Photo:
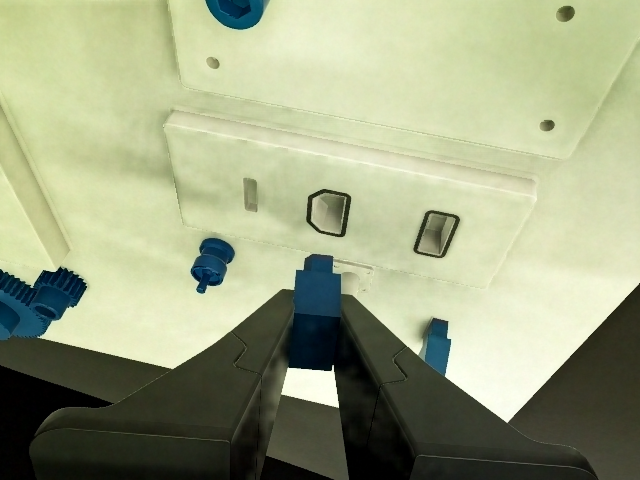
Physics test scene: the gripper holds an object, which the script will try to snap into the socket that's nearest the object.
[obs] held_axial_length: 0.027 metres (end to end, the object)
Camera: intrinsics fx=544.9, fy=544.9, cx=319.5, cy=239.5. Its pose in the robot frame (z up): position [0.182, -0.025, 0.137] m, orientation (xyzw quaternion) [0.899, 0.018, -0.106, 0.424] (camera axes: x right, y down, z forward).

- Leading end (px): (316, 275)
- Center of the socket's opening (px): (327, 213)
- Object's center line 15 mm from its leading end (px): (314, 312)
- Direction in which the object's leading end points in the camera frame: [0.03, -0.61, 0.79]
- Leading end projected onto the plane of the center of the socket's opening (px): (335, 202)
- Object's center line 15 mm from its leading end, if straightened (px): (305, 318)

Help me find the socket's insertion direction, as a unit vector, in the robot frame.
[0.00, 0.00, -1.00]

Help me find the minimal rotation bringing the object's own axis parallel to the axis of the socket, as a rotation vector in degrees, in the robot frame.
[13, -11, 0]

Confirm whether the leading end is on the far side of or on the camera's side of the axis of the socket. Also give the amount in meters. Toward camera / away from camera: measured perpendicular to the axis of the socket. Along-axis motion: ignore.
0.0065 m to the camera's side

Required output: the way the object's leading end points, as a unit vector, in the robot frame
[-0.19, -0.22, -0.96]

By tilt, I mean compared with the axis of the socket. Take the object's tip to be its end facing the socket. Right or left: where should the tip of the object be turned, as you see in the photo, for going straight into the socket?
right

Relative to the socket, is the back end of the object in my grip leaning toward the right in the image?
Yes

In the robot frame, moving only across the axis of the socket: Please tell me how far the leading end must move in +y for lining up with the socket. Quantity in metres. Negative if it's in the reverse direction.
-0.0060

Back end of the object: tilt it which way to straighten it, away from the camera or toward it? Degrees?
Away from the camera, 15°
